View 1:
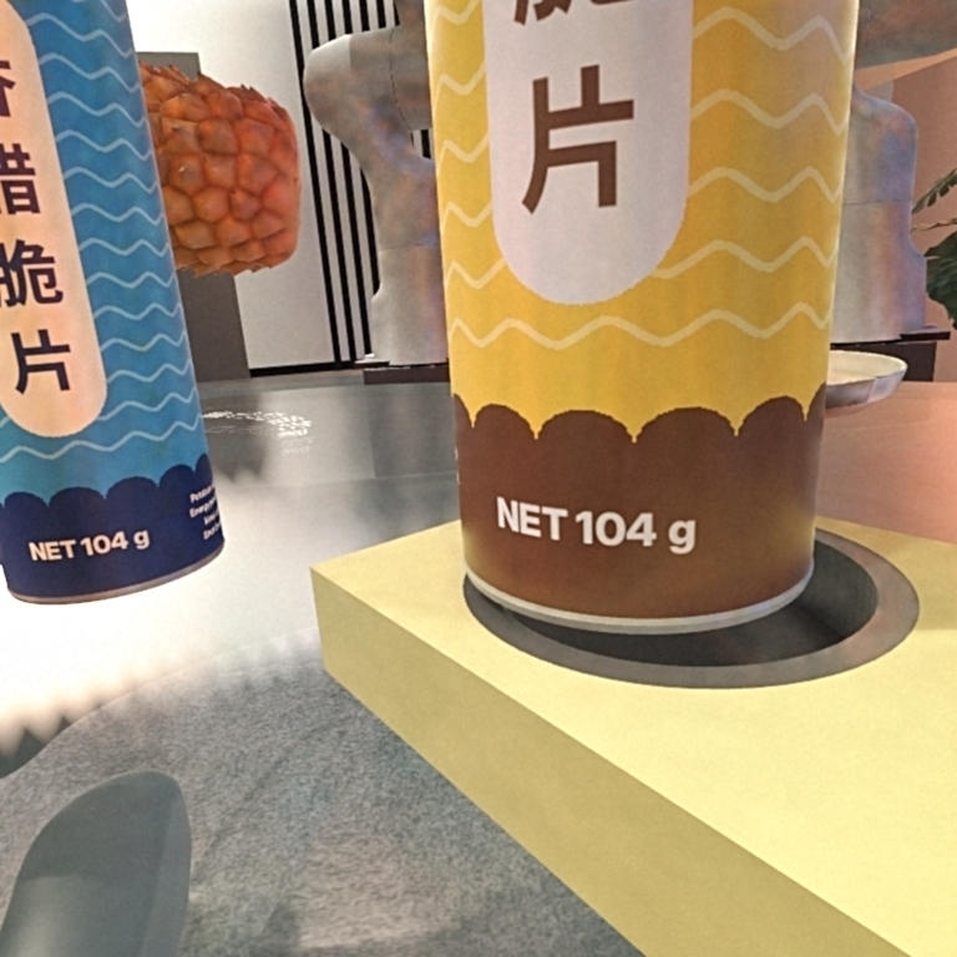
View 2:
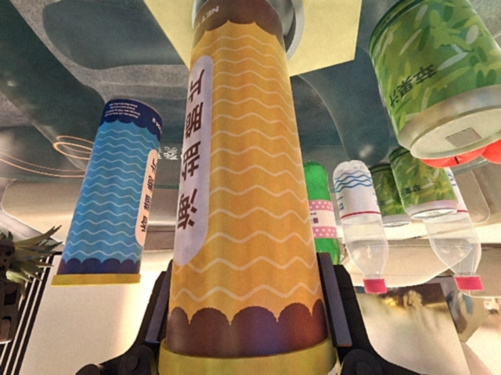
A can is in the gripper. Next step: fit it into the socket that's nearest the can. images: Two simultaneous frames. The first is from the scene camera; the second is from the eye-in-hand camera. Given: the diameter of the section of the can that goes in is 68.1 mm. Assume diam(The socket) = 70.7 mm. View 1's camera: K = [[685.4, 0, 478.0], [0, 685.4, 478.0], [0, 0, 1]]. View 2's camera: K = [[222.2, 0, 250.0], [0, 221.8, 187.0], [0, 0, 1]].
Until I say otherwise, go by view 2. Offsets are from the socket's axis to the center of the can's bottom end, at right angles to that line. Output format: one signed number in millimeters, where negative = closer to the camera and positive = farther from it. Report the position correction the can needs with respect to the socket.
-5.0

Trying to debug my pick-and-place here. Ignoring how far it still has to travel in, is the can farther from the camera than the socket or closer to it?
Farther

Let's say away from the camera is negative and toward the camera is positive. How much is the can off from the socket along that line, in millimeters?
-5.0 mm

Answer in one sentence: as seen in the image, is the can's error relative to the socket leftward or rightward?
Its error is leftward.

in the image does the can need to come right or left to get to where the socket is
right

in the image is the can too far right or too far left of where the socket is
too far left
